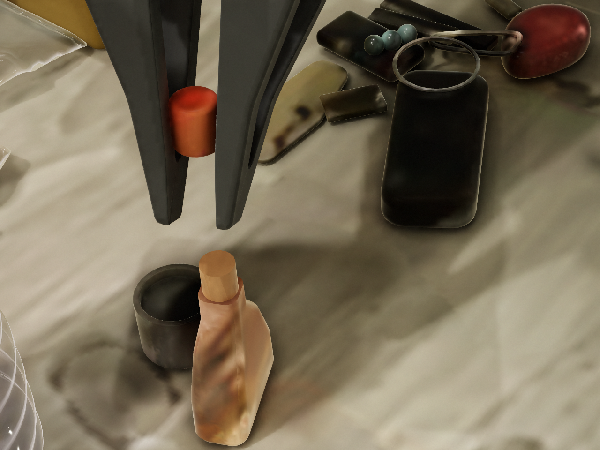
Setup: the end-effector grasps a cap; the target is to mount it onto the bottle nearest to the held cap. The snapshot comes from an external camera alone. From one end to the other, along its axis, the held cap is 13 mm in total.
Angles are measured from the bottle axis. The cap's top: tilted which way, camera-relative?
Away from the camera.
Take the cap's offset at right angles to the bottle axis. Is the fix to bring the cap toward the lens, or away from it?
Toward the lens, 9.5 mm.
